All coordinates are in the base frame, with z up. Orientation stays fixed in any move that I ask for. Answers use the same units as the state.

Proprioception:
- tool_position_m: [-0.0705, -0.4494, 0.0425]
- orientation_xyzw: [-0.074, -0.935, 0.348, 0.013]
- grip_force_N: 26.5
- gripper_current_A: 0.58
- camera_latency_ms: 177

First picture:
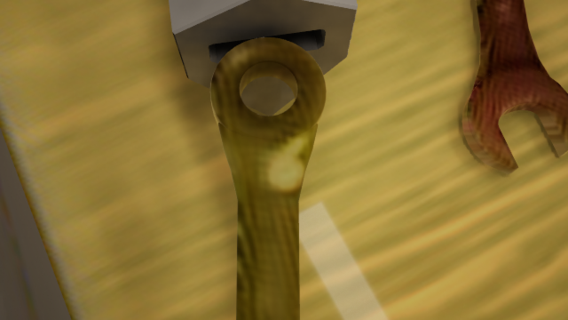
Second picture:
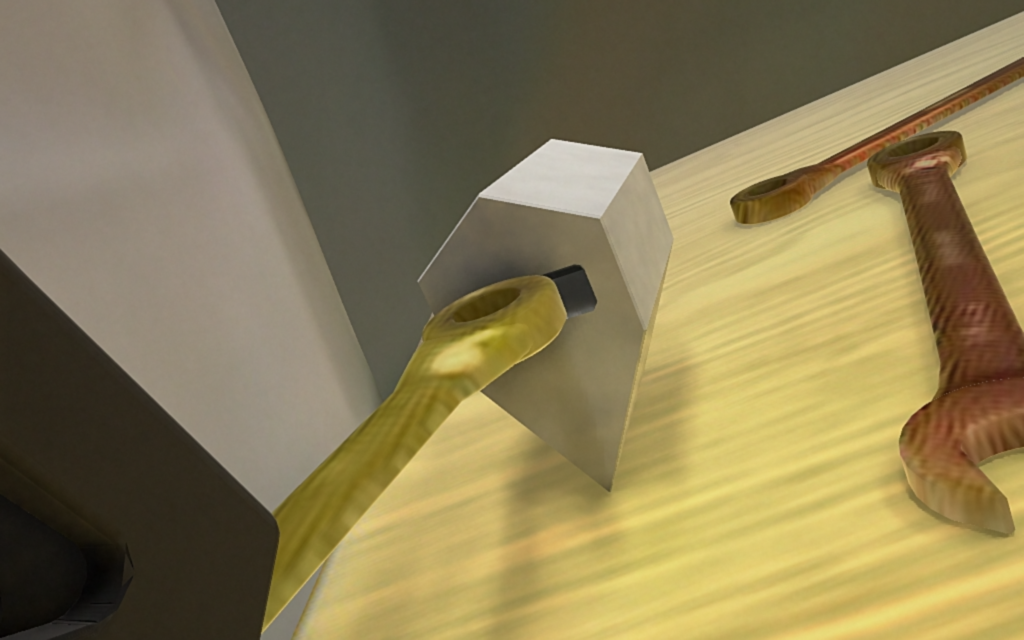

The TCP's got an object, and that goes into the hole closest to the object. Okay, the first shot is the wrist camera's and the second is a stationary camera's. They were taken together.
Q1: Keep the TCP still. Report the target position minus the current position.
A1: [0.0000, 0.0000, 0.0000]
